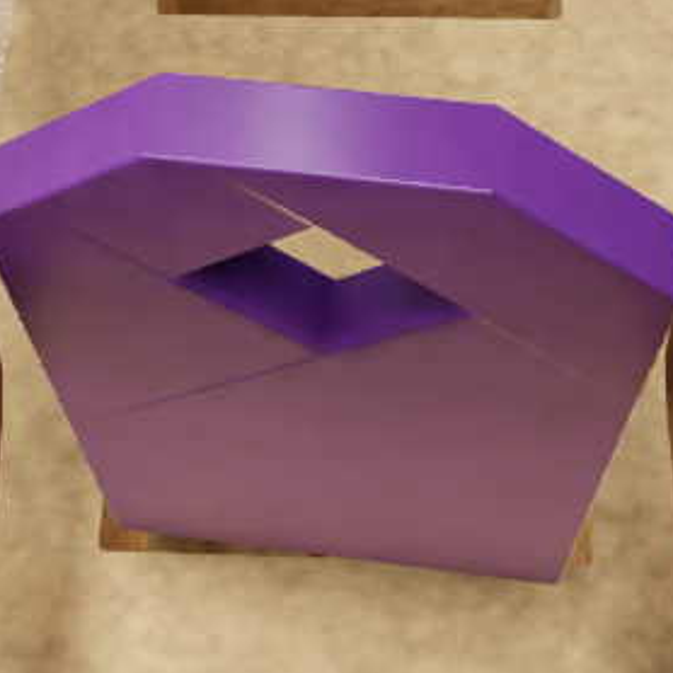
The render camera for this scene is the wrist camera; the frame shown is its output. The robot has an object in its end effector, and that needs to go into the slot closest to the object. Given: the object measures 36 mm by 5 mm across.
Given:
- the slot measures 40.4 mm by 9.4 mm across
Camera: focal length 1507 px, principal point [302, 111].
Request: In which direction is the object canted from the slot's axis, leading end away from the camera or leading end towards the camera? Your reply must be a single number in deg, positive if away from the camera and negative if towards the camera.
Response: -1

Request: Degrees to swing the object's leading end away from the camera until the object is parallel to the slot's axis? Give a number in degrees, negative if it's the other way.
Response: +1

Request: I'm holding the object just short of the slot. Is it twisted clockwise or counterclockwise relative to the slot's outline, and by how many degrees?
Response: Clockwise, 5 degrees.

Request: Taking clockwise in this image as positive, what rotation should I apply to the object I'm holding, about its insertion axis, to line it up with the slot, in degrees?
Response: -5°

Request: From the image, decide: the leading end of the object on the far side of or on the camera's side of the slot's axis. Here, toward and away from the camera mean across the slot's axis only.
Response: camera's side

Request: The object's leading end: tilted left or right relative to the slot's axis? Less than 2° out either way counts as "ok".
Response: ok

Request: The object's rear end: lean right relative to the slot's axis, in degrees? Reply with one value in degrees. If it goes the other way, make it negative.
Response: +1

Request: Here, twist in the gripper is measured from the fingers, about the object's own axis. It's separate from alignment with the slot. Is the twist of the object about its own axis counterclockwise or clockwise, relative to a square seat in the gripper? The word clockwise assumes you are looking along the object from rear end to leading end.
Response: clockwise
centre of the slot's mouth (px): [344, 501]
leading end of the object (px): [338, 527]
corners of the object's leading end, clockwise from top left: [128, 470], [561, 524], [558, 586], [116, 529]
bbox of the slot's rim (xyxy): [97, 439, 592, 566]
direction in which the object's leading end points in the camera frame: [0.03, 0.52, 0.85]
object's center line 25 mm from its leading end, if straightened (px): [330, 426]
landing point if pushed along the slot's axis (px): [338, 531]
